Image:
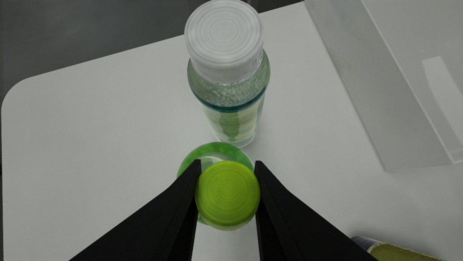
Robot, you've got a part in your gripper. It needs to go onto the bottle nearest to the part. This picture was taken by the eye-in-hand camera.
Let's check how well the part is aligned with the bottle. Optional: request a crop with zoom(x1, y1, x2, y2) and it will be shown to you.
zoom(120, 101, 280, 261)
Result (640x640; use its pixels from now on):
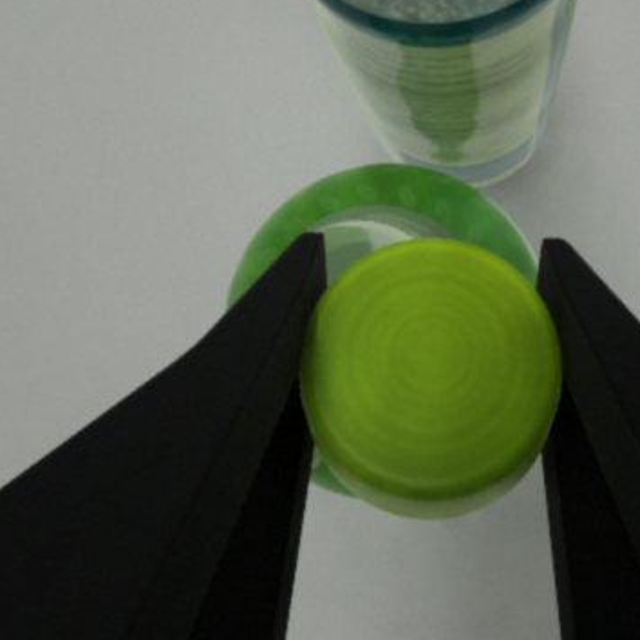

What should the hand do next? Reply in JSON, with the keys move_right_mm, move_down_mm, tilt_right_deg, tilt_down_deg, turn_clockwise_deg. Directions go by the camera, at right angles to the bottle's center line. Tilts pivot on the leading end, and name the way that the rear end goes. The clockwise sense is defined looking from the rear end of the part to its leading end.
{"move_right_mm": -13.0, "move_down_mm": -8.1, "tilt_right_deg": -4, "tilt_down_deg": 19, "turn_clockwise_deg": 0}

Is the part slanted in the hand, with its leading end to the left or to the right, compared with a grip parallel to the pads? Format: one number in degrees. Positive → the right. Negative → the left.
1

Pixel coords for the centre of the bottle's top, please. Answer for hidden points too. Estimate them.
[342, 319]

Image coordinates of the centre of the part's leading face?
[430, 385]

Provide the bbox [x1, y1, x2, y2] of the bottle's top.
[249, 225, 434, 417]

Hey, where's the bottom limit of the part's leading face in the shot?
[430, 521]

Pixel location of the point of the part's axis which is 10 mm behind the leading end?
[431, 359]

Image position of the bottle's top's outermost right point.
[435, 319]

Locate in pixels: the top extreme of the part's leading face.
[430, 269]

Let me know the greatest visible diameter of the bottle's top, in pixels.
193

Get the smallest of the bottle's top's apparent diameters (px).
182

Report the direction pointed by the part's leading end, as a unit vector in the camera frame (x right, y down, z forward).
[-0.02, 0.55, 0.84]

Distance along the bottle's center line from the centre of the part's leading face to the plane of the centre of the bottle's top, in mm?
Can't tell exactly when looking along the axis: roughly 9 to 22 mm. A look from the side would settle it.

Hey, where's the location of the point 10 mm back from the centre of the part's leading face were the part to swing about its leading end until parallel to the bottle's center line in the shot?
[424, 389]

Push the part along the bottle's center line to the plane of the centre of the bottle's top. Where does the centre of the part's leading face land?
[436, 380]
